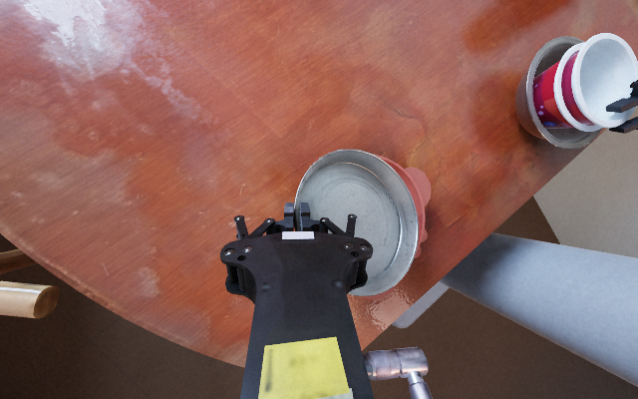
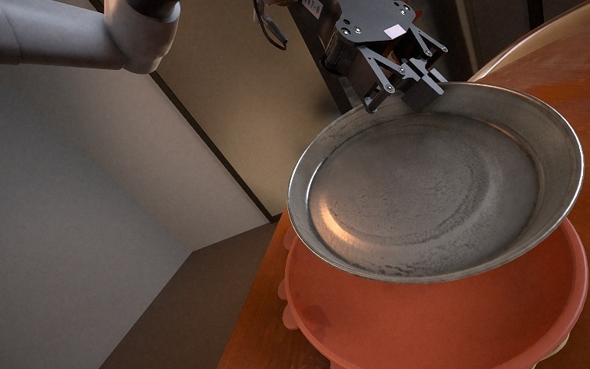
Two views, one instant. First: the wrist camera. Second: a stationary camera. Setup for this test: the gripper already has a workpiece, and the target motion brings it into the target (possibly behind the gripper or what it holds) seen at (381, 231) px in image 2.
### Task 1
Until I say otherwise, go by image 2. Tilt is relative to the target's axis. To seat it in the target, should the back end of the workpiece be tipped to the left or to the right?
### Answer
left
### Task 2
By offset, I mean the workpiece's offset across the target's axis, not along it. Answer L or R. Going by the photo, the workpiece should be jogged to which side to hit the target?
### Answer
L
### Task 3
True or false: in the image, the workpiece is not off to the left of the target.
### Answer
True
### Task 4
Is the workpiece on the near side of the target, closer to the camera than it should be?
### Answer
No
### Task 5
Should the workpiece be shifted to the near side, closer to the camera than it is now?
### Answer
Yes
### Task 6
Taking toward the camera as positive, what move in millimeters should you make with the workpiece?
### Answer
16.7 mm
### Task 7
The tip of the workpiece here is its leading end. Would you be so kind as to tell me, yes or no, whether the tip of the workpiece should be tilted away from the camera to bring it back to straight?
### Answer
No
